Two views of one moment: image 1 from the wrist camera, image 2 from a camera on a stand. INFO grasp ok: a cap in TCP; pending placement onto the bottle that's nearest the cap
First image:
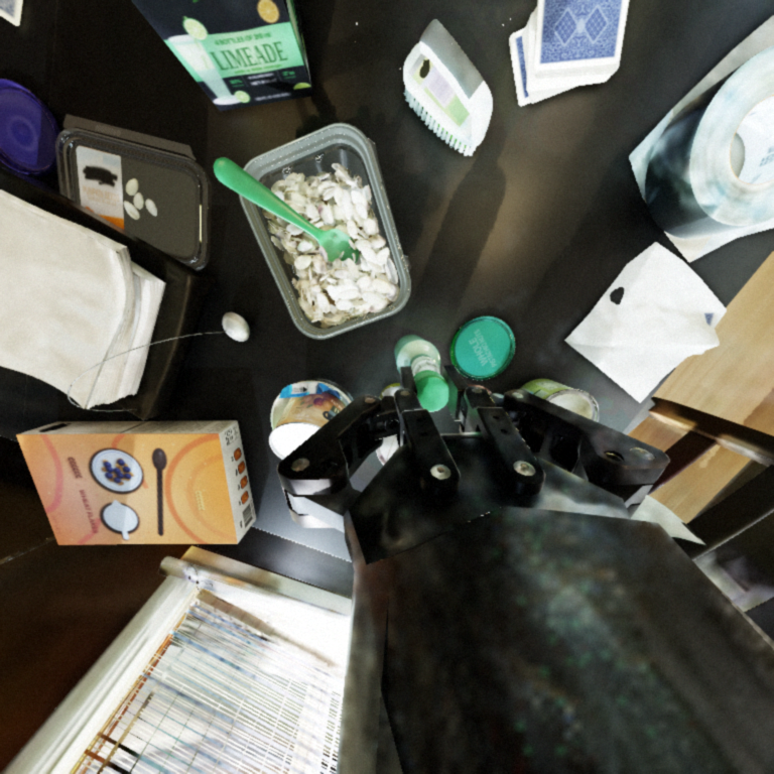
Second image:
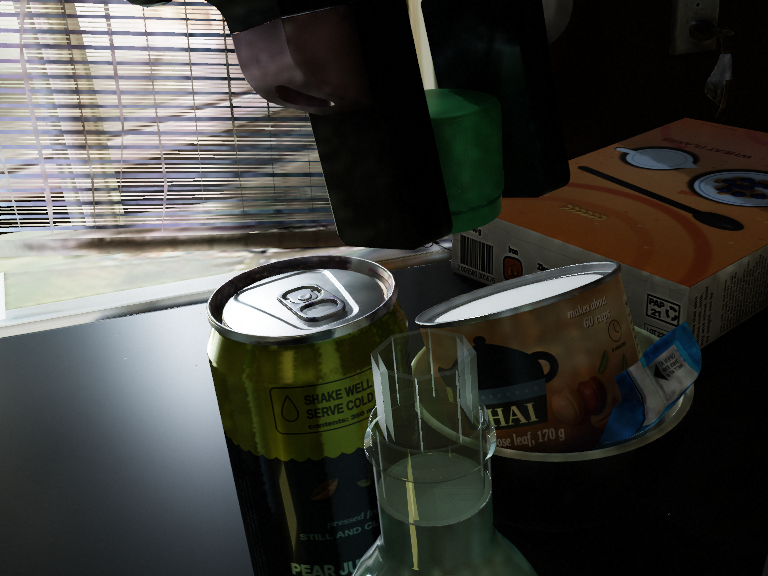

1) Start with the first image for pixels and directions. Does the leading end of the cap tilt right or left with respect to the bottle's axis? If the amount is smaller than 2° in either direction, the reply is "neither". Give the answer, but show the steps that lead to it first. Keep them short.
Leading end at (426, 386)
10 mm back along its center line: (429, 390)
If it were straight, that would be at (429, 390)
The difference has a component of 0.0 px left
At about 1.48 px/mm, that's 0.0 / 1.48 = 0.0 mm
Its tail end leans asin(0.0 / 10) = 0° that way
Answer: neither

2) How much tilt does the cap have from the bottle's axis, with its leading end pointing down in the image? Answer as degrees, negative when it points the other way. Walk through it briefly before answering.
Leading end at (426, 386)
10 mm back along its center line: (429, 390)
If it were straight, that would be at (429, 390)
The difference has a component of 0.4 px up in the image
At about 1.42 px/mm, that's 0.4 / 1.42 = 0.3 mm
Its tail end leans asin(0.3 / 10) = 2° that way, so its leading end points down in the image
Answer: 2

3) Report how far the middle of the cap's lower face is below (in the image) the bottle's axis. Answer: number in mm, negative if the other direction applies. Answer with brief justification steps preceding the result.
Leading end at (426, 386), bottle at (428, 376)
Gap along the axis ≈ 26.9 mm
Pushed straight on, it lands at (421, 377)
Its miss has a component of 1.0 px down in the image
Scale that way ≈ 1.18 px/mm
Offset = 1.0 / 1.18 = 0.8 mm
Answer: 0.8
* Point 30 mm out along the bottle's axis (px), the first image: (435, 386)
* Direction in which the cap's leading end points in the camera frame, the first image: [0.00, -0.25, 0.97]
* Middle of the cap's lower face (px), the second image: (433, 211)
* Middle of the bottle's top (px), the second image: (422, 352)
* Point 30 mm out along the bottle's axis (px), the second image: (410, 204)
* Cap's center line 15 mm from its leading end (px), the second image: (429, 129)
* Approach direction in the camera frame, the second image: [0.09, 0.91, 0.42]
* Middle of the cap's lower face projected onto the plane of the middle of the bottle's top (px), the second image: (442, 340)
